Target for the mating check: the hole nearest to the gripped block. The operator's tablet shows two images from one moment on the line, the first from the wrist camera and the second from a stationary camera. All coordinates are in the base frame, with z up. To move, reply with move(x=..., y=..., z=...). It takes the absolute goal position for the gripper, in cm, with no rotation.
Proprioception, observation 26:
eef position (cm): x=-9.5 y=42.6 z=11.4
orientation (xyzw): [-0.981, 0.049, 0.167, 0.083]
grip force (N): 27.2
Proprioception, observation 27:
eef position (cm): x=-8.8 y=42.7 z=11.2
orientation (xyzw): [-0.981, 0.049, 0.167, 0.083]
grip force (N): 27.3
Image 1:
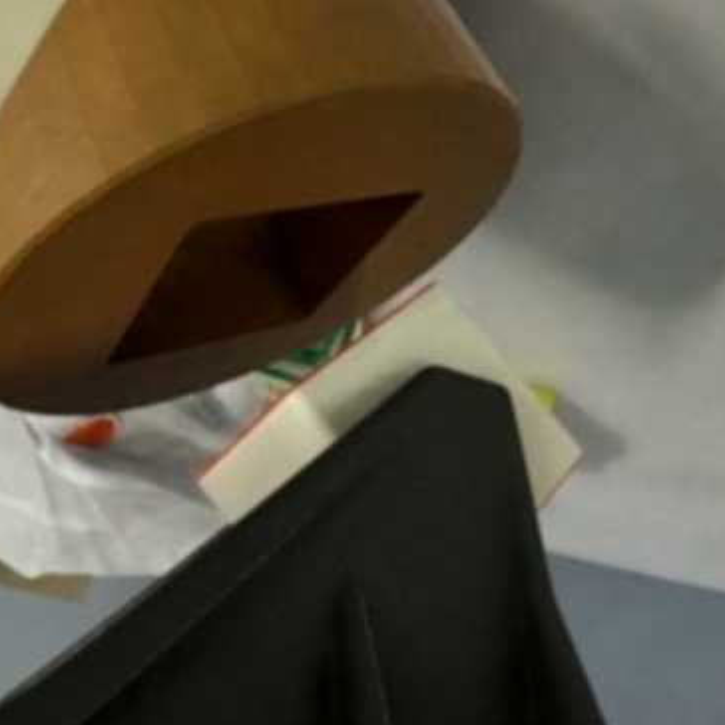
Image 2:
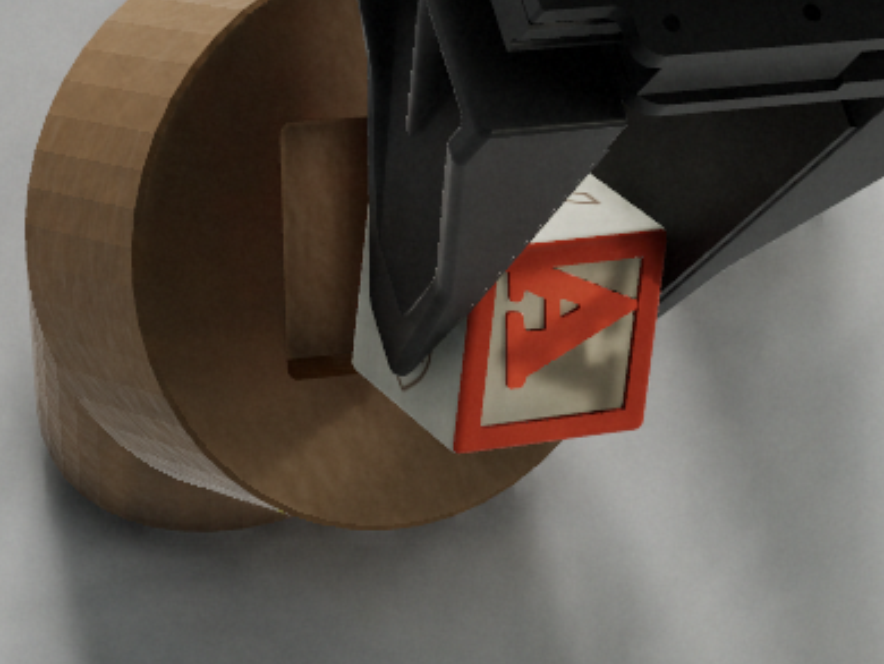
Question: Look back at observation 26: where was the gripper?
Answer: x=-9.5 y=42.6 z=11.4
